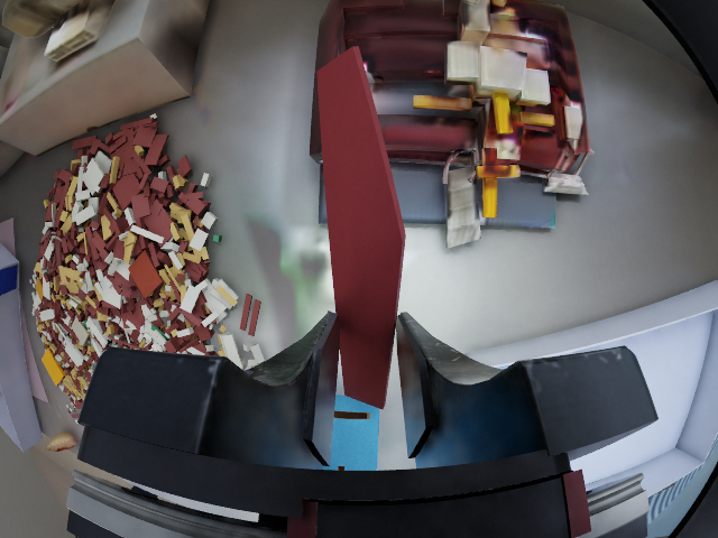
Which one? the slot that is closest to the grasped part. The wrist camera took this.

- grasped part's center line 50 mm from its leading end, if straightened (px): [365, 350]
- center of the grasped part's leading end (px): [364, 400]
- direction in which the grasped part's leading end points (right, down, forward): [0.02, 0.76, 0.65]
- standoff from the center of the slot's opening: 28 mm
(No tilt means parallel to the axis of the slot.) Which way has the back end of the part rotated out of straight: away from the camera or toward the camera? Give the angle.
Toward the camera, 7°
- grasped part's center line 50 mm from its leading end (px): [364, 360]
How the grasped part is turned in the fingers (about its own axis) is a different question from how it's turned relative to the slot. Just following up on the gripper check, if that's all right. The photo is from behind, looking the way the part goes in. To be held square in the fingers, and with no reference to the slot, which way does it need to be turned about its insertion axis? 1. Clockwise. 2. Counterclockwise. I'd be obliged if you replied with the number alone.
2
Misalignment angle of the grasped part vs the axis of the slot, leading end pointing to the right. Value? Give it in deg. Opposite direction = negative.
1
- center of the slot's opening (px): [347, 415]
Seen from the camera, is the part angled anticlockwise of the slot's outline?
No
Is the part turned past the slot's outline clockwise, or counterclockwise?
clockwise
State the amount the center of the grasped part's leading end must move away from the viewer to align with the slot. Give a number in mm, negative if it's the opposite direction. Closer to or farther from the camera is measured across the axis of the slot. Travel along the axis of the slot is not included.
5
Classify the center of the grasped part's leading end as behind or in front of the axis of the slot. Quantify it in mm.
in front, 5 mm
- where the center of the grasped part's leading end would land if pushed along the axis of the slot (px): [364, 420]
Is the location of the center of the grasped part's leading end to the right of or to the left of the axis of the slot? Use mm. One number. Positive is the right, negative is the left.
12
